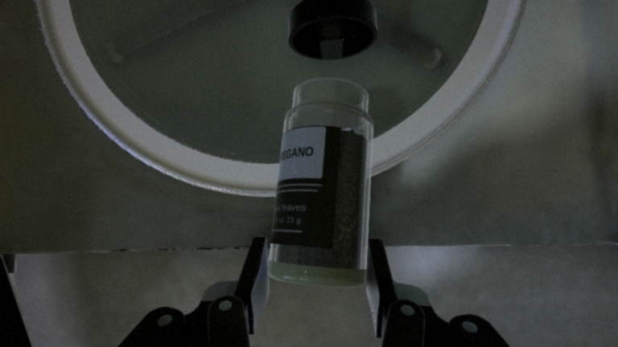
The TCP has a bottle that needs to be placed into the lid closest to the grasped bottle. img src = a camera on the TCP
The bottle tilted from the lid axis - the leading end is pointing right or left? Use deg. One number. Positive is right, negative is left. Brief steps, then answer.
Leading end at (330, 96)
50 mm back along its center line: (323, 193)
If it were straight, that would be at (335, 195)
The difference has a component of 12.5 px left
At about 2.09 px/mm, that's 12.5 / 2.09 = 6.0 mm
Its back end leans asin(6.0 / 50) = 7° that way, so its leading end points right
Final answer: 7

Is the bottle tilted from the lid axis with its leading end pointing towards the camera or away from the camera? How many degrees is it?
7° away
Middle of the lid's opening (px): (332, 40)
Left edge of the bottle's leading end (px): (294, 94)
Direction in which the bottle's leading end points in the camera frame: [0.09, -0.97, 0.22]
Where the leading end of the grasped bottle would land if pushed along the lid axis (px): (328, 43)
